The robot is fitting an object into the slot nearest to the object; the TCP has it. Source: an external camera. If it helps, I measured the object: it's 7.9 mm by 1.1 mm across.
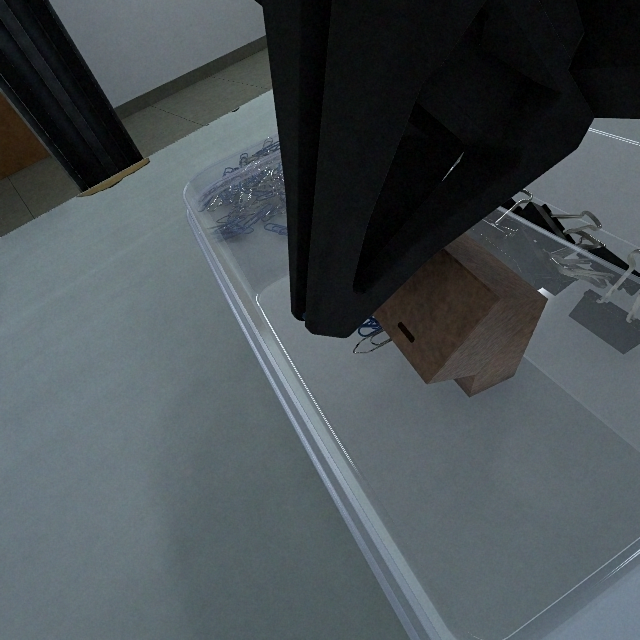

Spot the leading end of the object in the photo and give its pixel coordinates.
(376, 321)
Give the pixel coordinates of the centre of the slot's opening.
(406, 332)
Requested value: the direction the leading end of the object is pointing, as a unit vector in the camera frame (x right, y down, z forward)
[0.80, 0.03, 0.60]
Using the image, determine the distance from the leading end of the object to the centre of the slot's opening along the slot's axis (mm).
13.9 mm
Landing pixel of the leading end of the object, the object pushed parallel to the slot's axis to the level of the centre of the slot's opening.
(406, 319)
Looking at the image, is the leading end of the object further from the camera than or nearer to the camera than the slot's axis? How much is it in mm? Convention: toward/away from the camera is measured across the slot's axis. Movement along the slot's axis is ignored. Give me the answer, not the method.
nearer, 0.6 mm
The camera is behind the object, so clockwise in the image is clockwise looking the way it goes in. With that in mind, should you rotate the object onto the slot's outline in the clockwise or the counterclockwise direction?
Rotate it in the clockwise direction.
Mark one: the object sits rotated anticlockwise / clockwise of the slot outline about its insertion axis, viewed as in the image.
anticlockwise
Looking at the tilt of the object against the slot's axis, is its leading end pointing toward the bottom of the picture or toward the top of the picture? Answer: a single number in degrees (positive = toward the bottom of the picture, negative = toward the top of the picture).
3
